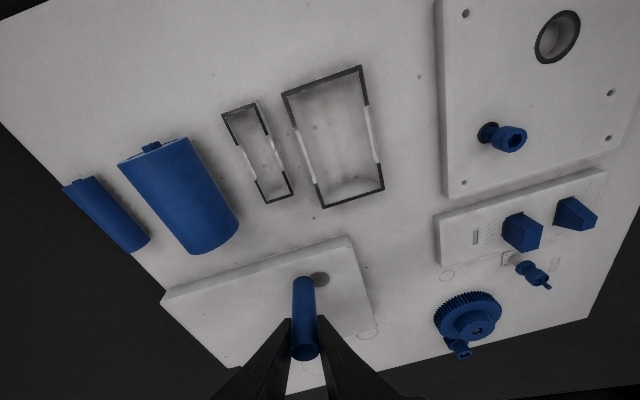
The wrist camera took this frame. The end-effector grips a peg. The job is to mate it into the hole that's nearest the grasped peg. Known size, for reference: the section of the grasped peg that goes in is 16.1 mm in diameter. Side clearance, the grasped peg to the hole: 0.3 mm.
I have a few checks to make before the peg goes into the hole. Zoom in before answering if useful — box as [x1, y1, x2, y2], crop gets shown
[190, 230, 340, 380]
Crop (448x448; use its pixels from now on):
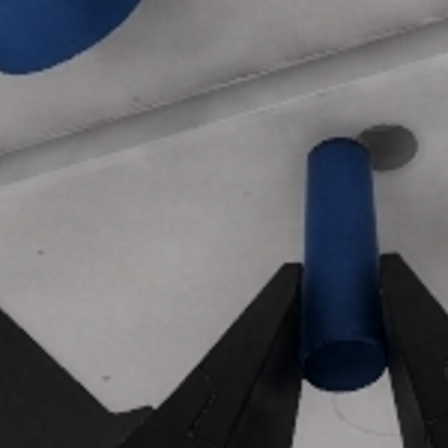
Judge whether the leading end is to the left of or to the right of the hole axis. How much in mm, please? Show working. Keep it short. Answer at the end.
Leading end at (338, 160), hole at (384, 148)
Gap along the axis ≈ 3.0 mm
Pushed straight in, it lands at (338, 151)
Its miss has a component of 46.2 px left
Scale that way ≈ 3.96 px/mm
Offset = 46.2 / 3.96 = 11.7 mm
So: left, 11.7 mm
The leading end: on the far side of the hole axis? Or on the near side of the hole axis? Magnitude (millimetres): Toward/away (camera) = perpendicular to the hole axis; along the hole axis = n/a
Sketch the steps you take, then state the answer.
Leading end at (338, 160), hole at (384, 148)
Gap along the axis ≈ 3.0 mm
Pushed straight in, it lands at (338, 151)
Its miss has a component of 1.6 px to the near side
Scale that way ≈ 2.8 px/mm
Offset = 1.6 / 2.8 = 0.6 mm
So: near side, 0.6 mm
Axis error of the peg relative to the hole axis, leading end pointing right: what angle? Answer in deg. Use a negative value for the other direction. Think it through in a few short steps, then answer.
Leading end at (338, 160)
50 mm back along its center line: (344, 367)
If it were straight, that would be at (344, 379)
The difference has a component of 1.2 px right
At about 5.53 px/mm, that's 1.2 / 5.53 = 0.2 mm
Its rear end leans asin(0.2 / 50) = 0° that way
So: 0
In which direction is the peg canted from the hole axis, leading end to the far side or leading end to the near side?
far side
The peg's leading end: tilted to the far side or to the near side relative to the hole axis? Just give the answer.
far side
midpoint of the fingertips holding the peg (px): (348, 270)
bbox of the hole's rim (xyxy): [351, 124, 417, 171]
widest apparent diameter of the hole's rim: 66 px
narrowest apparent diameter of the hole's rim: 47 px
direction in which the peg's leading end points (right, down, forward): [-0.09, -0.41, 0.91]
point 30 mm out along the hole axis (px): (396, 258)
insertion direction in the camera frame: [-0.09, -0.47, 0.88]
